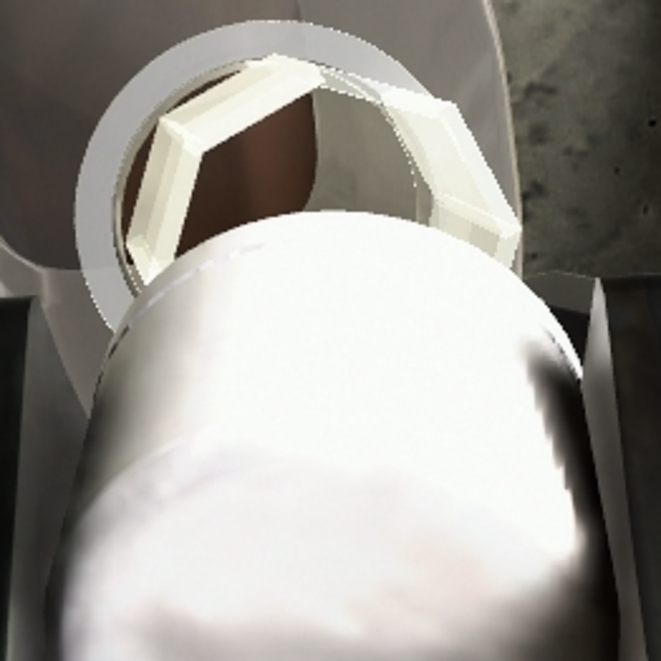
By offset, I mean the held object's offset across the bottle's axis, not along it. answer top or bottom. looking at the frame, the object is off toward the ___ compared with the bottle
bottom
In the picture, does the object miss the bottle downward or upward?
It misses downward in the picture.
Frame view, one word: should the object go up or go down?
up
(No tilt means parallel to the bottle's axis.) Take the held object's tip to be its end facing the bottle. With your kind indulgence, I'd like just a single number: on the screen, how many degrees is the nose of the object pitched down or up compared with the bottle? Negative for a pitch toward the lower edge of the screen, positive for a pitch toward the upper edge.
+19°
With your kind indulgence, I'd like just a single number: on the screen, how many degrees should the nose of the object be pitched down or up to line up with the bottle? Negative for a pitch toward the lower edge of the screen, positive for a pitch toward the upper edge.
-19°
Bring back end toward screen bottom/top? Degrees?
Toward screen top, 19°
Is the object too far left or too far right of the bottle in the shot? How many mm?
Left, 2 mm
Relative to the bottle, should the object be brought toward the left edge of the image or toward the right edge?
It should be brought toward the right edge.
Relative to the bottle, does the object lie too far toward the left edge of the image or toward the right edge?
It lies too far toward the left edge.
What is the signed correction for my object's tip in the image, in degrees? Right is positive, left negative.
-13°
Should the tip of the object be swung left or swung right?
It should be swung left.
